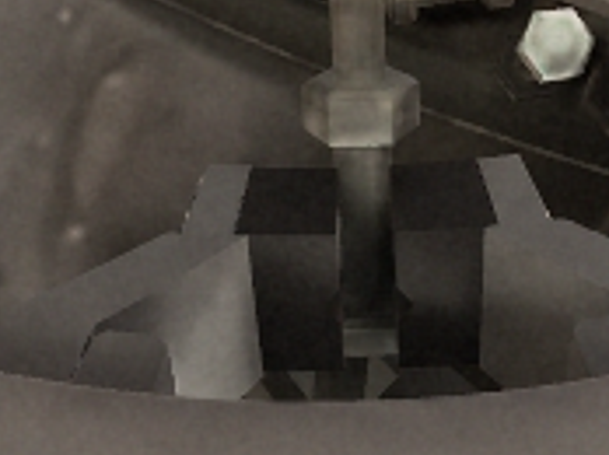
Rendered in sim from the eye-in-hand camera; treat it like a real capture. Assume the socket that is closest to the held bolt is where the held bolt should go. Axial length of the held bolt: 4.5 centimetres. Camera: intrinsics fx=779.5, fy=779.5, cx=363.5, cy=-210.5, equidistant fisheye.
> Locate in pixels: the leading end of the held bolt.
(369, 332)
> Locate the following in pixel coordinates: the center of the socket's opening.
(341, 374)
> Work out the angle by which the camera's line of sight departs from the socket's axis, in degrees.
50
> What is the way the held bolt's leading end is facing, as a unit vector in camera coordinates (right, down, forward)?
[0.03, 1.00, -0.06]
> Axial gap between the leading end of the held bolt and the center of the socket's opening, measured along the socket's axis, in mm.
4.4 mm
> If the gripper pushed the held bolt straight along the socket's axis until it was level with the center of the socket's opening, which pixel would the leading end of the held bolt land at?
(366, 359)
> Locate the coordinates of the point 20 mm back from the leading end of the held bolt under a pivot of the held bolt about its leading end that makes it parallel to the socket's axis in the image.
(382, 192)
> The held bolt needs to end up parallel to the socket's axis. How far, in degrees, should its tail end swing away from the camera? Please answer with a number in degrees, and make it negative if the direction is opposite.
0
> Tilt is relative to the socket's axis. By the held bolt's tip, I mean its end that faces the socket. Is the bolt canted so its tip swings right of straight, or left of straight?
Right
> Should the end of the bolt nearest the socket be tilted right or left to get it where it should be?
left
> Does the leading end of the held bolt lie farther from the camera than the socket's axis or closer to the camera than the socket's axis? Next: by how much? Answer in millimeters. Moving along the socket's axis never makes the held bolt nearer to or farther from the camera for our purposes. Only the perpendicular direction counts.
3.4 mm farther
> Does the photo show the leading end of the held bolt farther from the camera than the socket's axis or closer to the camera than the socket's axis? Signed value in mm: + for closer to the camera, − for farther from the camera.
-3.4
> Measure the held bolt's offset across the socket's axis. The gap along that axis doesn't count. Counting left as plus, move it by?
2.8 mm
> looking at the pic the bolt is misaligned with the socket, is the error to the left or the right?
to the right
